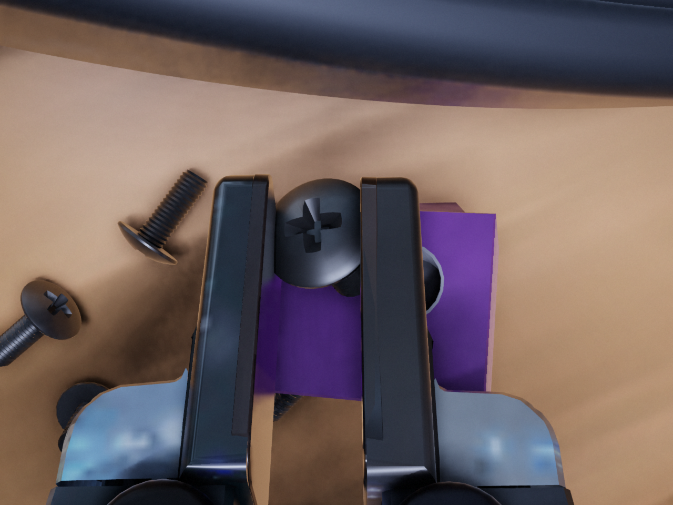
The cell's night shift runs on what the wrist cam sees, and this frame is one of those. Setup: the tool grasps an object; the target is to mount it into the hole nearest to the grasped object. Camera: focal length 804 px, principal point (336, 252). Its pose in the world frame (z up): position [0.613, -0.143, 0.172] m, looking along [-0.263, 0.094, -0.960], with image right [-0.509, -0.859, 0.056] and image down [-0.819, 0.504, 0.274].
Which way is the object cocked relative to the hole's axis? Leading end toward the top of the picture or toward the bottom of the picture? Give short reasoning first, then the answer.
Leading end at (355, 279)
10 mm back along its center line: (333, 251)
If it were straight, that would be at (340, 268)
The difference has a component of 17.5 px toward the top of the picture
At about 7.53 px/mm, that's 17.5 / 7.53 = 2.3 mm
Its rear end leans asin(2.3 / 10) = 13° that way, so its leading end points toward the bottom of the picture
Final answer: Down
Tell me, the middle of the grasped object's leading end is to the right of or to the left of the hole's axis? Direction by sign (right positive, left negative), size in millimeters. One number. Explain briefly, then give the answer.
Leading end at (355, 279), hole at (403, 281)
Gap along the axis ≈ 3.9 mm
Pushed straight in, it lands at (360, 283)
Its miss has a component of 43.3 px left
Scale that way ≈ 6.78 px/mm
Offset = 43.3 / 6.78 = 6.4 mm
Final answer: -6.4
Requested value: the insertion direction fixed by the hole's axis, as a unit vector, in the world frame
[-0.51, 0.00, -0.86]
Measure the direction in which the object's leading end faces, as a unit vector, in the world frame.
[-0.71, 0.02, -0.70]
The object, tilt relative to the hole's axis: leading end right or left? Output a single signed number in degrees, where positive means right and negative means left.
6
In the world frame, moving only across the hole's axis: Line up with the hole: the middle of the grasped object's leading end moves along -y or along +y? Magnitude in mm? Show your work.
Move right ≈ 6.4 mm, along [-0.41, -0.88, 0.24]
Move toward the bottom of the picture ≈ -0.1 mm, along [-0.76, 0.48, 0.45]
y: 6.4 × -0.88 + -0.1 × 0.48 = -5.7 mm
Final answer: 5.7 mm -y
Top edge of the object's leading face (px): (356, 259)
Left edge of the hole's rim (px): (366, 282)
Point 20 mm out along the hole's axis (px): (382, 257)
